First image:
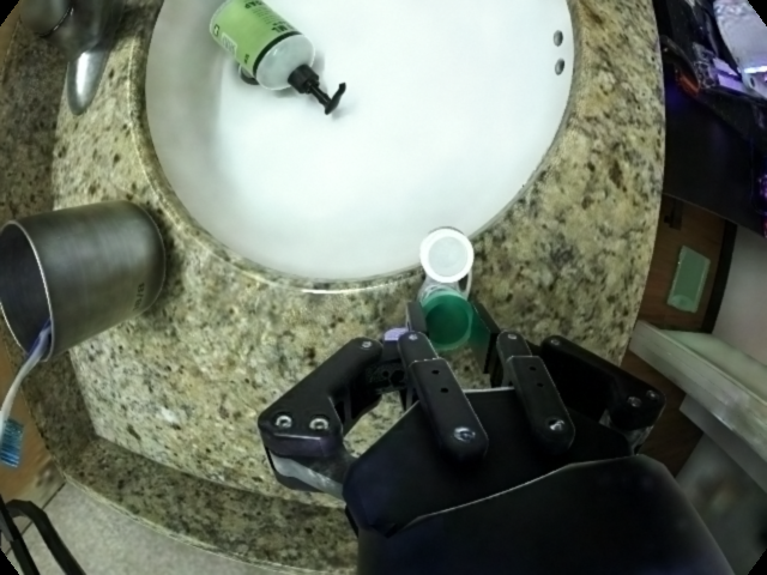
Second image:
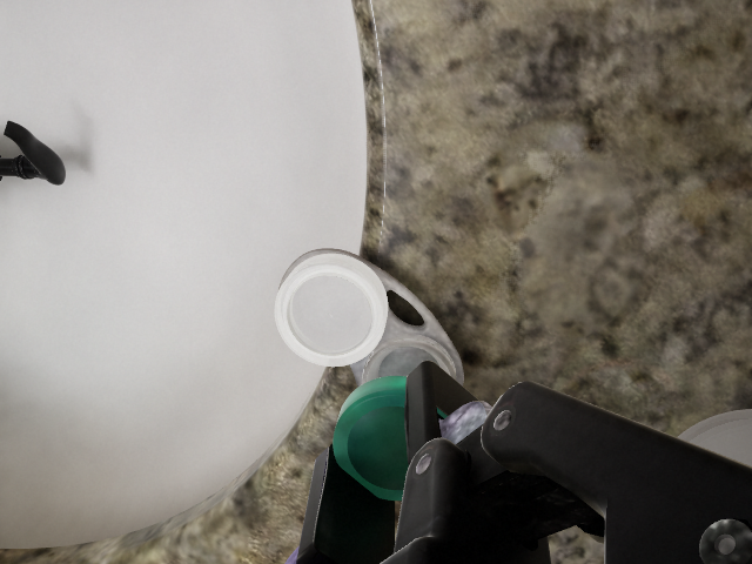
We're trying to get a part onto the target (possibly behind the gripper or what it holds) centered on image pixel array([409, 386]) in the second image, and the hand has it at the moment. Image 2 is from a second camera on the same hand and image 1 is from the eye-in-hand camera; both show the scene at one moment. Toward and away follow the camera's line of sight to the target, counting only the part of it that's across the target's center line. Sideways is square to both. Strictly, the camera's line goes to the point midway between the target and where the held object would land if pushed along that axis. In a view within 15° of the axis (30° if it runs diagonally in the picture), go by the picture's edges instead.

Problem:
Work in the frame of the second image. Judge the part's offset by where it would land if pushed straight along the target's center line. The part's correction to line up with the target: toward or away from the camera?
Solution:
Toward

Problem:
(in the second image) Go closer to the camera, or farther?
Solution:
Closer.

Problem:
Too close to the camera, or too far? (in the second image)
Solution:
Too far.

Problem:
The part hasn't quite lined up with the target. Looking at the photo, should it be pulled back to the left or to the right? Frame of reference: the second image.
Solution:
It should be pulled back to the right.
